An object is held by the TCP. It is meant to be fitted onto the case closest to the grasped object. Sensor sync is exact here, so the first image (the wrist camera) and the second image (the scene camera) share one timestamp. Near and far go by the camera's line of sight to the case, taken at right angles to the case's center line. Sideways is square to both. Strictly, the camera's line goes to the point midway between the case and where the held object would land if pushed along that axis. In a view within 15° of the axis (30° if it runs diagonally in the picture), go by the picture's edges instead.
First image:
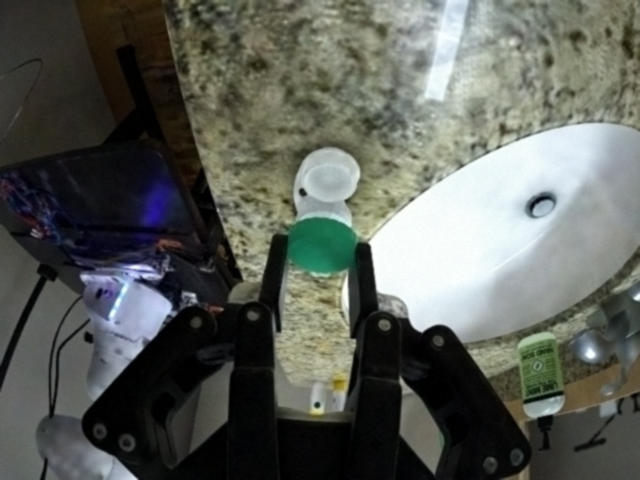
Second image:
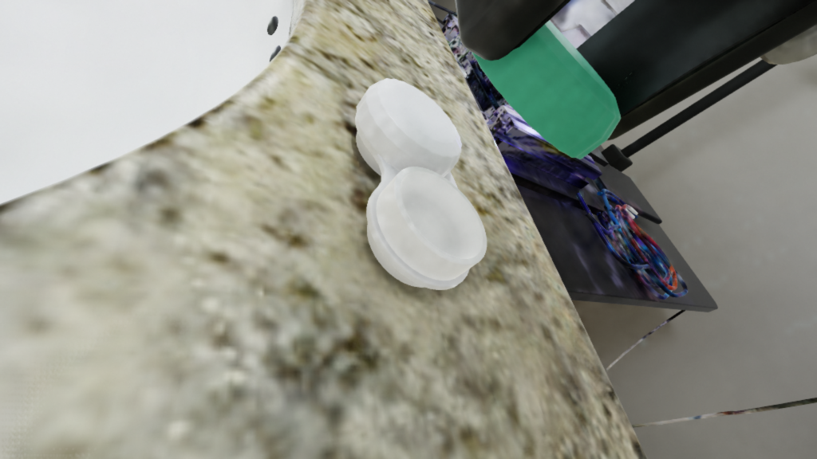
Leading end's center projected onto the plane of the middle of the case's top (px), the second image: (435, 185)
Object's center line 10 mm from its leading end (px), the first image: (320, 259)
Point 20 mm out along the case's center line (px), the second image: (510, 152)
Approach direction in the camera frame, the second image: [-0.58, 0.55, 0.60]

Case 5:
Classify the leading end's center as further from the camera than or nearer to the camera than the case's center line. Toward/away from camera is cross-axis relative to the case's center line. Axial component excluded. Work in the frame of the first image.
Further

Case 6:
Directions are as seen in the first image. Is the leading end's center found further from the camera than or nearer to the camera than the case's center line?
Further
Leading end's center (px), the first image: (322, 240)
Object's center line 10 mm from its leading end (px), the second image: (572, 52)
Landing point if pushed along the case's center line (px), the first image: (327, 195)
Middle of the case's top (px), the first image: (329, 183)
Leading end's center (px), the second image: (527, 95)
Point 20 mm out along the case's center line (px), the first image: (325, 214)
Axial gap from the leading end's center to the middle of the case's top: 28.0 mm

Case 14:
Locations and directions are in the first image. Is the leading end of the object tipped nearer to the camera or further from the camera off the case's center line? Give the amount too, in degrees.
0°
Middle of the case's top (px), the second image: (443, 212)
